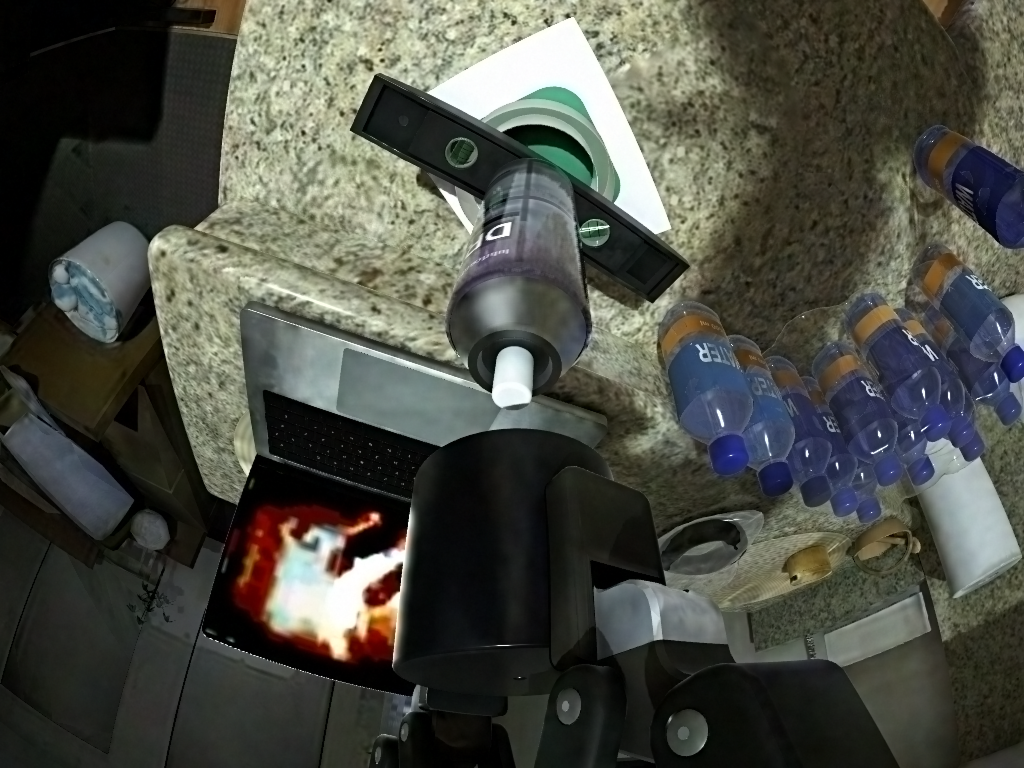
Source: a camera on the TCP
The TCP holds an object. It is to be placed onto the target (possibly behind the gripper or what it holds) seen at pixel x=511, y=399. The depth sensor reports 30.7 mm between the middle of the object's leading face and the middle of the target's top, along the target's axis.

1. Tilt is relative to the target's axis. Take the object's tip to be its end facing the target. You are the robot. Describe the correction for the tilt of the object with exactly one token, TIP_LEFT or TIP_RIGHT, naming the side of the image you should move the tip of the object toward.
TIP_RIGHT
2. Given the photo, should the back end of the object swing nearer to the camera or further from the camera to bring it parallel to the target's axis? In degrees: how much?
5 deg further
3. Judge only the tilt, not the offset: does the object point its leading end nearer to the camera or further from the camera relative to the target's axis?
Further
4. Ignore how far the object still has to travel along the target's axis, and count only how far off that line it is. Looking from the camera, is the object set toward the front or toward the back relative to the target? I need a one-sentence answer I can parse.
It is set toward the back.
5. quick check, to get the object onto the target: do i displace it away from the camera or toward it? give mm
toward the camera, 3.0 mm
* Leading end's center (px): (513, 496)
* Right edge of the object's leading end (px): (610, 495)
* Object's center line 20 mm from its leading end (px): (516, 566)
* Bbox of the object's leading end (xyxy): [413, 427, 612, 543]
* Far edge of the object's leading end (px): (509, 543)
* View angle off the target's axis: 48 deg
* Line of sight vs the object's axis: 55 deg
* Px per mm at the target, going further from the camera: 2.3
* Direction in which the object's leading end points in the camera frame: [-0.03, -0.65, 0.76]
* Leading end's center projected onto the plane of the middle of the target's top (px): (520, 407)
